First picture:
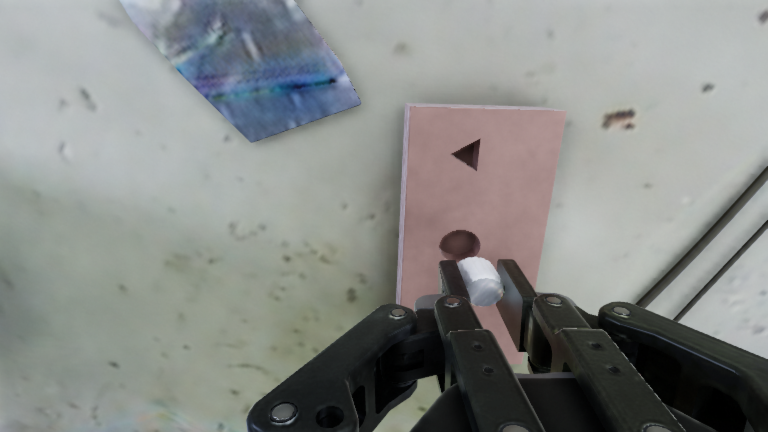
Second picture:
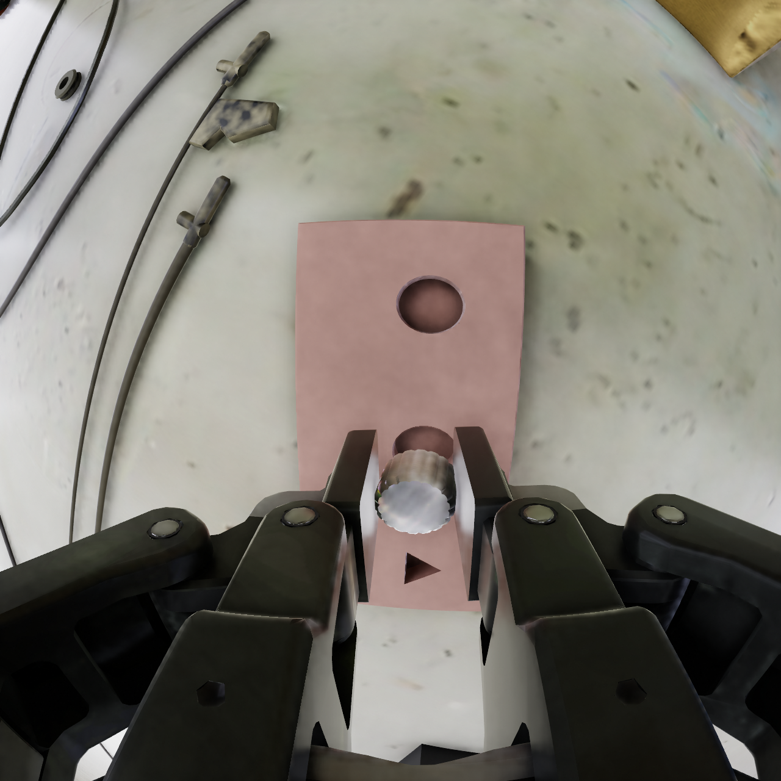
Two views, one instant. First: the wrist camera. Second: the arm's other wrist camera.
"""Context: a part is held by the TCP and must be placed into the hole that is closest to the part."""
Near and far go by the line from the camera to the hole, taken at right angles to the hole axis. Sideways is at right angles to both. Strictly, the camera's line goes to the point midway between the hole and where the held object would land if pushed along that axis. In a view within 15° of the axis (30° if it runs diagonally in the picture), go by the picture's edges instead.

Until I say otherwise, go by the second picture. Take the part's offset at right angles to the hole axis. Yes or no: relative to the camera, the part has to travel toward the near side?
No
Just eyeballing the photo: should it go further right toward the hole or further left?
It should go further right.
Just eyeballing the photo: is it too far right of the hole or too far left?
It's too far left.
